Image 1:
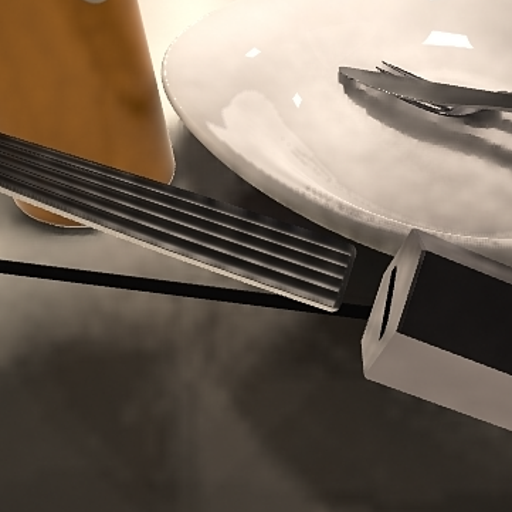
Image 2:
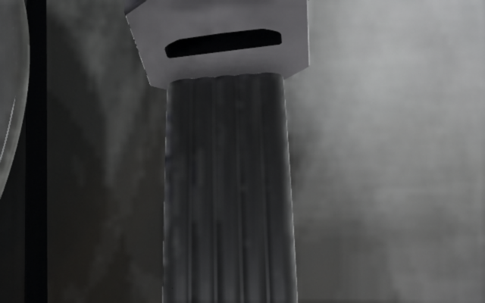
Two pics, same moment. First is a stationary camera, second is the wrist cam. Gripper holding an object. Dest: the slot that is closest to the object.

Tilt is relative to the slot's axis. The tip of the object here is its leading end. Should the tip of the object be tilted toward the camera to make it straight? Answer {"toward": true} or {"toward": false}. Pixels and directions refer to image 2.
{"toward": false}
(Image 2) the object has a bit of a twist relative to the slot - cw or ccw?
cw
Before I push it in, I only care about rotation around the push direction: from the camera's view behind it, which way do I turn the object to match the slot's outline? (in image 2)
Counterclockwise
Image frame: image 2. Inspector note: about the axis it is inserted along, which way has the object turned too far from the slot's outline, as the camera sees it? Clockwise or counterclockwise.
clockwise
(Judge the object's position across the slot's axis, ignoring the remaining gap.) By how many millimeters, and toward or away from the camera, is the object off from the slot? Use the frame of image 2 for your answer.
1.5 mm toward the camera.
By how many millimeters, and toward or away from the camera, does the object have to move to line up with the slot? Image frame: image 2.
1.5 mm away from the camera.
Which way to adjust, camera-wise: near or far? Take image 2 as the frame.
Far.
